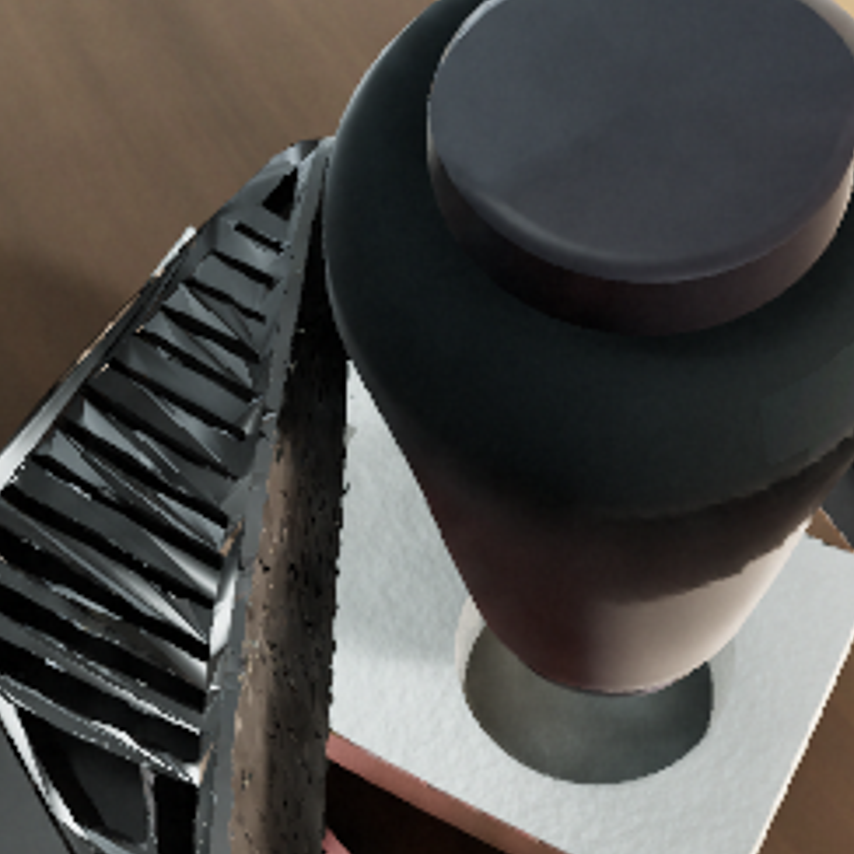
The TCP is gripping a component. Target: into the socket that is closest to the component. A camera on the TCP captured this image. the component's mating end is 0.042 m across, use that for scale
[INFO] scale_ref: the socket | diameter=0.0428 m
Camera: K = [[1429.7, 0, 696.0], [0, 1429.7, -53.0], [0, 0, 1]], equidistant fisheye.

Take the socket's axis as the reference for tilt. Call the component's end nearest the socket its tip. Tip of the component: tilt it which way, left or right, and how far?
2° to the left

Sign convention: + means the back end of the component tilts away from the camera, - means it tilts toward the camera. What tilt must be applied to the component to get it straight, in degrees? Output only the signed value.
+3

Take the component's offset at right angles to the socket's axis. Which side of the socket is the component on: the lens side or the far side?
the far side
